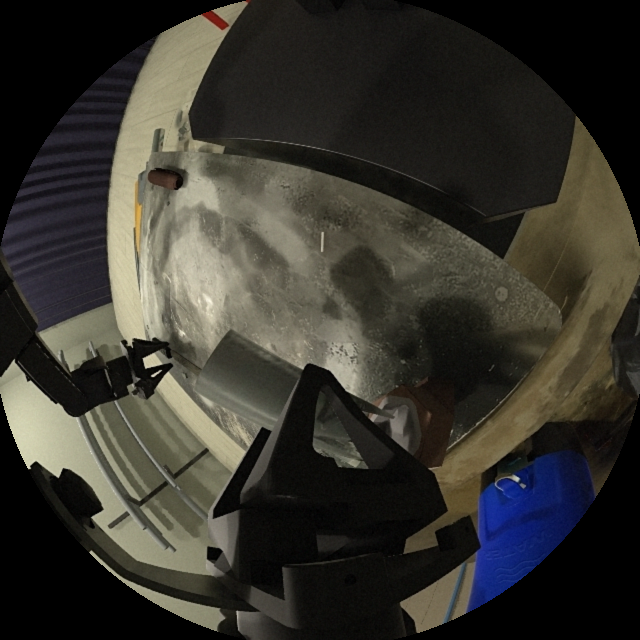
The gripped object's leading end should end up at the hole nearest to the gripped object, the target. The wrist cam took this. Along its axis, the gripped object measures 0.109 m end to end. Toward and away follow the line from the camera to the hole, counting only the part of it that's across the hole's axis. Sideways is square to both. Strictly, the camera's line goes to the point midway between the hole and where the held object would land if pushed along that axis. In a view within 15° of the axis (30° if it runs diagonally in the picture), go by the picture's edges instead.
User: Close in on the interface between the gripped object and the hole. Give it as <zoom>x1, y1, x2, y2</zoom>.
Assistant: <zoom>160, 280, 470, 590</zoom>
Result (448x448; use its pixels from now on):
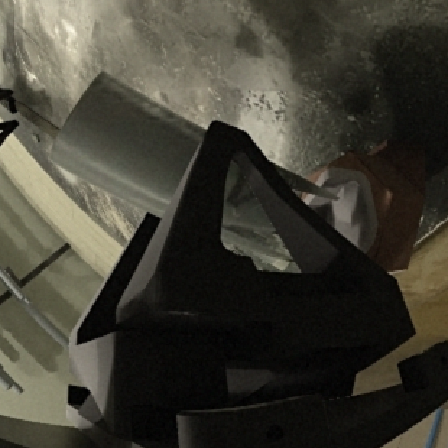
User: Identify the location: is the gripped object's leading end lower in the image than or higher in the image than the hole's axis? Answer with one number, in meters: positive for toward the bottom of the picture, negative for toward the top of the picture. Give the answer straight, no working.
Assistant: 0.0044
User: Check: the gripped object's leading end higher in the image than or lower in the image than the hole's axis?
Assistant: Lower
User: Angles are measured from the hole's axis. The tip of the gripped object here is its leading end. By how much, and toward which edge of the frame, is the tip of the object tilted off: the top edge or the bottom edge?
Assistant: 11° toward the bottom edge
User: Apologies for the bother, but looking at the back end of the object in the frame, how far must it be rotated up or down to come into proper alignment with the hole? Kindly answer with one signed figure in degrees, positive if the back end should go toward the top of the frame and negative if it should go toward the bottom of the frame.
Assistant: -11°
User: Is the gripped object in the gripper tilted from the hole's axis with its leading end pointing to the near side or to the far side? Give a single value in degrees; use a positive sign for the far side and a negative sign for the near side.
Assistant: -1
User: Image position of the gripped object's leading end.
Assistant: [313, 227]
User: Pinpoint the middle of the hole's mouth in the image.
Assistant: [334, 220]
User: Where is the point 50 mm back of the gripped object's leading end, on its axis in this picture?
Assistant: [215, 189]
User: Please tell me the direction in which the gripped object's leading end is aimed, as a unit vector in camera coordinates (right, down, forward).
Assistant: [0.84, 0.50, 0.21]
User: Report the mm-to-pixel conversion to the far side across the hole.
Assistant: 1.5
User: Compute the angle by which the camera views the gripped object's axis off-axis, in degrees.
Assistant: 52 degrees
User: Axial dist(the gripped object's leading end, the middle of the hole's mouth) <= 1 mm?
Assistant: No
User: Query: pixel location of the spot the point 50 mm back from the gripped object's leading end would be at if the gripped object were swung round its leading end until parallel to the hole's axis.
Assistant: [209, 213]
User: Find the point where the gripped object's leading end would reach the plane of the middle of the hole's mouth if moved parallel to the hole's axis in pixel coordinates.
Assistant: [332, 229]
